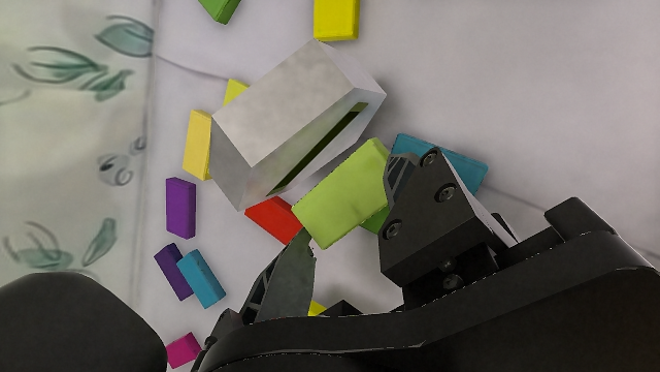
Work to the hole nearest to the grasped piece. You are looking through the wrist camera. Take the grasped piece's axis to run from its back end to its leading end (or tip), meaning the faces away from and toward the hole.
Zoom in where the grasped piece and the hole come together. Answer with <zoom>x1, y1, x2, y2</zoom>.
<zoom>170, 70, 380, 280</zoom>
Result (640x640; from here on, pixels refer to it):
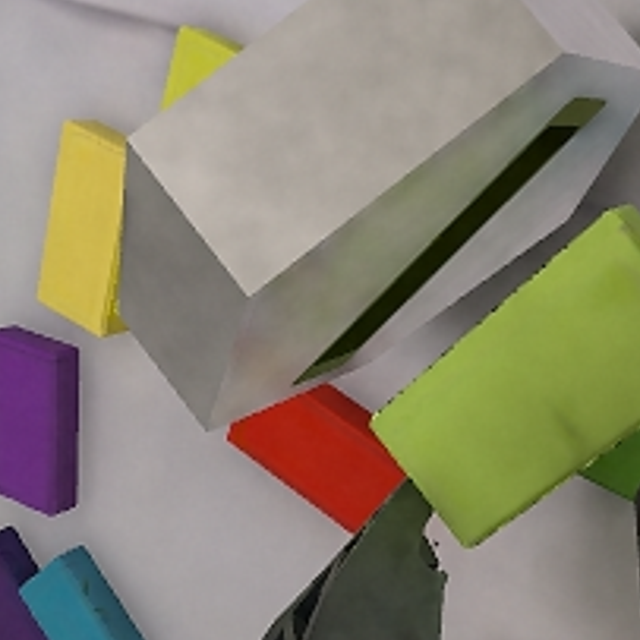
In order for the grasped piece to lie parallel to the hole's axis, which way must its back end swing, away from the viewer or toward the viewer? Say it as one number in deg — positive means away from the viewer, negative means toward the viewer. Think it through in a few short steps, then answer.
If it were straight, the grasped piece would be seen about 82° from end-on
It's seen about 84° from end-on
Its back end leans 84 - 82 = 2° away from the viewer, so its leading end points toward the viewer
Answer: -2
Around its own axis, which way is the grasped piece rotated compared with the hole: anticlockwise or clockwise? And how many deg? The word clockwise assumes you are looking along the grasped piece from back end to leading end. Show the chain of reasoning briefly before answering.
Across its leading end, its midline runs from [380, 413] to [621, 202]
Matched to the hole, that would run from [382, 412] to [620, 202]
So it's rolled about 1° clockwise
Answer: 1° clockwise
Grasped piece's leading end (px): [490, 317]
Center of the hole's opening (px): [439, 252]
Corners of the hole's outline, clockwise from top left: [548, 125], [582, 125], [356, 350], [310, 368]
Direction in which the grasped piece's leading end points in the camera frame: [-0.62, -0.78, 0.08]
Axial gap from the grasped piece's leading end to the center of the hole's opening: 15.3 mm
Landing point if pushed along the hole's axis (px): [437, 250]
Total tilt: 2°
